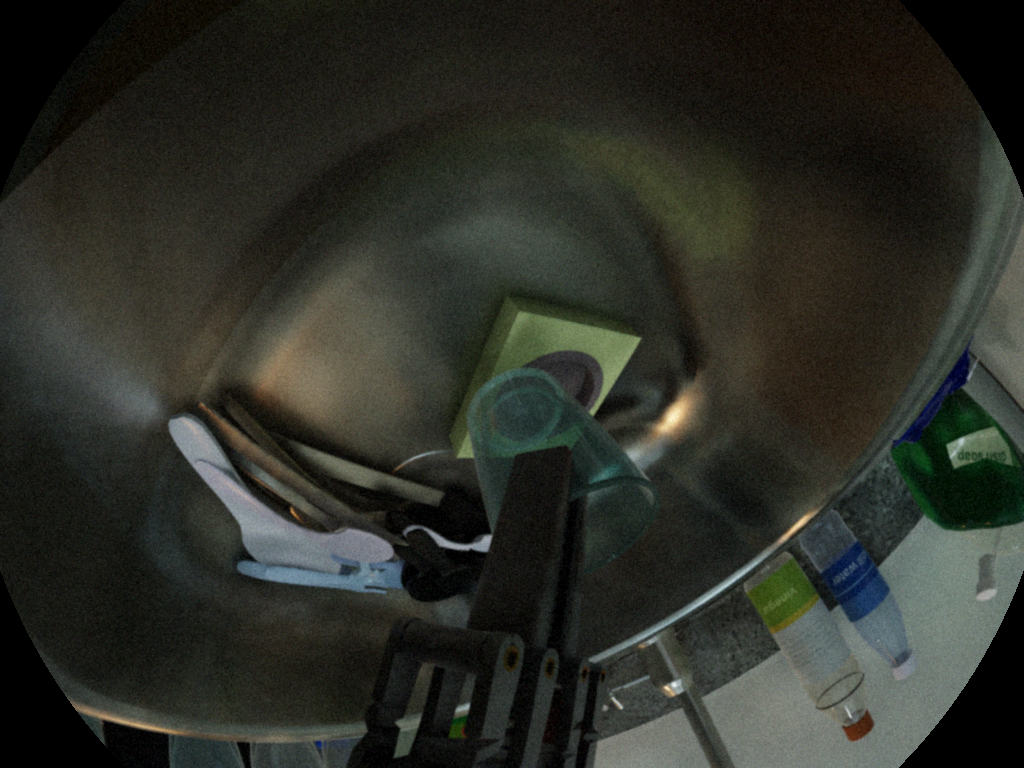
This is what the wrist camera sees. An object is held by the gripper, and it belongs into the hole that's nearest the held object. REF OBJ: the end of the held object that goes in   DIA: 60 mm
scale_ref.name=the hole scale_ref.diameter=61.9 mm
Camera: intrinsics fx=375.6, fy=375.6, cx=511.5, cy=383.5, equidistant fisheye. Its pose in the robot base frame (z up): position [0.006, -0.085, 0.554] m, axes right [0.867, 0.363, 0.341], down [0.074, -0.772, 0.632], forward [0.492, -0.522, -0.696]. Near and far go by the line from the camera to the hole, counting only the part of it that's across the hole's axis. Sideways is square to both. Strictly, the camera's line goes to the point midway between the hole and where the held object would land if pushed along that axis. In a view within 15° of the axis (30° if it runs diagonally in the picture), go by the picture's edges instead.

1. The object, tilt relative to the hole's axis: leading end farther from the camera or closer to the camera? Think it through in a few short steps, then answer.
Leading end at [516, 409]
50 mm back along its center line: [548, 471]
If it were straight, that would be at [551, 478]
The difference has a component of 6.7 px closer to the camera
At about 1.0 px/mm, that's 6.7 / 1.0 = 6.7 mm
Its back end leans asin(6.7 / 50) = 8° that way, so its leading end points farther from the camera
Answer: farther
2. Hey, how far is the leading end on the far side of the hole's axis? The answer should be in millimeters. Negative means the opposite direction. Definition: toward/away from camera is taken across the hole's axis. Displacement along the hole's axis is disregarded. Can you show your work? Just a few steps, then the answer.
Leading end at [516, 409], hole at [550, 400]
Gap along the axis ≈ 5.9 mm
Pushed straight in, it lands at [512, 403]
Its miss has a component of 16.6 px closer to the camera
Scale that way ≈ 1.08 px/mm
Offset = 16.6 / 1.08 = 15.4 mm
Answer: -15.4
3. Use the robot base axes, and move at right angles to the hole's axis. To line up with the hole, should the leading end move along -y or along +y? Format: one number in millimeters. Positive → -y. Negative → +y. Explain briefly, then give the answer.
Move right ≈ 20.3 mm, along [0.71, 0.71, 0.00]
Move farther from the camera ≈ 15.3 mm, along [0.71, -0.71, 0.00]
y: 20.3 × 0.71 + 15.3 × -0.71 = 3.6 mm
Answer: -3.6
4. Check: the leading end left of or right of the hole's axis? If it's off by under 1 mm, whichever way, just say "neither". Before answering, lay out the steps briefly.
Leading end at [516, 409], hole at [550, 400]
Gap along the axis ≈ 5.9 mm
Pushed straight in, it lands at [512, 403]
Its miss has a component of 34.0 px left
Scale that way ≈ 1.67 px/mm
Offset = 34.0 / 1.67 = 20.4 mm
Answer: left
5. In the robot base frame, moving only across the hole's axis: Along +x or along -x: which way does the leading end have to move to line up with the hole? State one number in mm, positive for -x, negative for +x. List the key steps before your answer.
Move right ≈ 20.3 mm, along [0.71, 0.71, 0.00]
Move farther from the camera ≈ 15.3 mm, along [0.71, -0.71, 0.00]
x: 20.3 × 0.71 + 15.3 × 0.71 = 25.3 mm
Answer: -25.3
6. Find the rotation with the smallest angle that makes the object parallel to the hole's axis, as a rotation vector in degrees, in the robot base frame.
[6, 5, 0]
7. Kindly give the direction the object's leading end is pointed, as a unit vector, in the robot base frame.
[0.08, -0.10, -0.99]
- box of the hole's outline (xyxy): [502, 359, 594, 435]
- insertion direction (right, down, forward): [-0.34, -0.63, 0.70]
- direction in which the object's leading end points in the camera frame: [-0.30, -0.54, 0.79]
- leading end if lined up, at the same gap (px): [554, 407]
